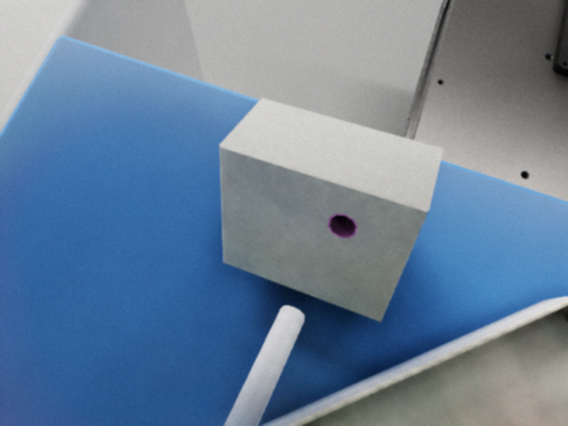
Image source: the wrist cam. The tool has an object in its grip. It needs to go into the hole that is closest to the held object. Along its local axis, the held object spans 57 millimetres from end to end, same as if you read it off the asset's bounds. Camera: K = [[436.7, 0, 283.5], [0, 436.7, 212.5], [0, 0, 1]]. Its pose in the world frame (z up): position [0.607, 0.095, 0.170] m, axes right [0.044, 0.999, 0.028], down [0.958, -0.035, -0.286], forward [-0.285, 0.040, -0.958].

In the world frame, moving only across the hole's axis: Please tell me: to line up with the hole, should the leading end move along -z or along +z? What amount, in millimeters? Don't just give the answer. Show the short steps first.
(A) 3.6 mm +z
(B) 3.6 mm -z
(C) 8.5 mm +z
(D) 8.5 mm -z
Move right ≈ 2.3 mm, along [0.46, 0.89, 0.03]
Move farther from the camera ≈ 4.1 mm, along [0.42, -0.19, -0.89]
z: 2.3 × 0.03 + 4.1 × -0.89 = -3.6 mm
Answer: B

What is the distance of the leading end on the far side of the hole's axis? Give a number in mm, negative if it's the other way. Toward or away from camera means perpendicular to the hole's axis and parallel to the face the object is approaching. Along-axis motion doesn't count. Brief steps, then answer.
Leading end at (294, 310), hole at (342, 226)
Gap along the axis ≈ 34.7 mm
Pushed straight in, it lands at (339, 213)
Its miss has a component of 10.5 px closer to the camera
Scale that way ≈ 2.54 px/mm
Offset = 10.5 / 2.54 = 4.1 mm
Answer: -4.1

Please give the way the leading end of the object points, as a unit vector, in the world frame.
[-0.86, 0.46, -0.23]

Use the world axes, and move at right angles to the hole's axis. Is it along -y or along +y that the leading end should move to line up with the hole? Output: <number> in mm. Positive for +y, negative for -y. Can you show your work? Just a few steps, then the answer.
Move right ≈ 2.3 mm, along [0.46, 0.89, 0.03]
Move farther from the camera ≈ 4.1 mm, along [0.42, -0.19, -0.89]
y: 2.3 × 0.89 + 4.1 × -0.19 = 1.3 mm
Answer: 1.3

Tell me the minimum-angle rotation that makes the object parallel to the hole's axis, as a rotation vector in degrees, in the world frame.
[-7, -13, 0]

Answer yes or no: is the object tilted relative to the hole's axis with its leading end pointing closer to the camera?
yes

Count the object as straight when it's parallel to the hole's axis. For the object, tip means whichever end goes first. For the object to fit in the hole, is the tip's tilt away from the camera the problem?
No

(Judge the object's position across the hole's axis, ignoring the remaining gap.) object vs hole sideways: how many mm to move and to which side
2.3 mm, right

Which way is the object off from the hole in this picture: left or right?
left
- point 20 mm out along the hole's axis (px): (320, 277)
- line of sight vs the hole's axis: 45 degrees
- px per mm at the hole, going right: 3.5
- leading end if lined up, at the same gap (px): (299, 323)
